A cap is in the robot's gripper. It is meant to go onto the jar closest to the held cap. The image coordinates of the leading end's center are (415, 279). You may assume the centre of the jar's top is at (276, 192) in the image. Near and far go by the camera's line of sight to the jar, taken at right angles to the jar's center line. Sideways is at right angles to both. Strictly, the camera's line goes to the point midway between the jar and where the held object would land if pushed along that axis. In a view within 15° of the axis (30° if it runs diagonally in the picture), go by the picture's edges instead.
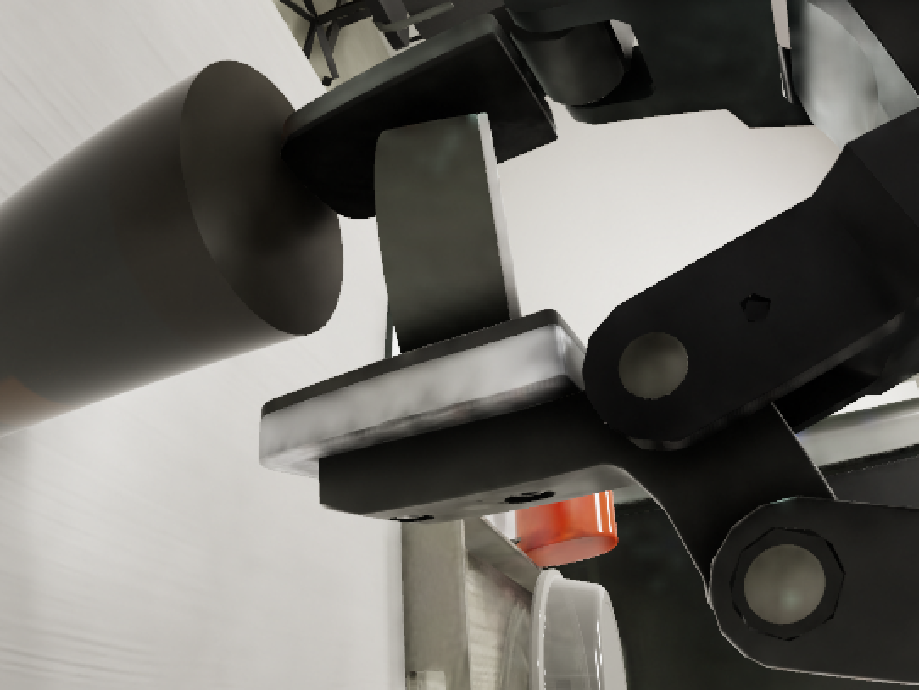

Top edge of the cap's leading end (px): (387, 130)
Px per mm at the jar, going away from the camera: 3.4
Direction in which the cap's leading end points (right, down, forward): [-0.99, 0.15, 0.05]
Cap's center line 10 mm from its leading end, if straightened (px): (486, 260)
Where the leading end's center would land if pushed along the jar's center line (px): (318, 306)

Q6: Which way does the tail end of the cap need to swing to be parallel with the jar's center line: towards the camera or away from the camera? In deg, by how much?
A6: Towards, 8°

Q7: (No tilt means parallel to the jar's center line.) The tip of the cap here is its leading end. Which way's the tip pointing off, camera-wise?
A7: Toward the camera.

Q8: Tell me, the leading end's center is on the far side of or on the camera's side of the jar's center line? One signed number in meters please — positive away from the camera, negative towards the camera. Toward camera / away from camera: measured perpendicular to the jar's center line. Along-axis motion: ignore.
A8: 0.0019

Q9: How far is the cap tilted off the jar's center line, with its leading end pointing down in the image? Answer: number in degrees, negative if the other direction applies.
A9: -6

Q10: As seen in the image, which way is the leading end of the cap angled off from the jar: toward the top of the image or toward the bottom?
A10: top
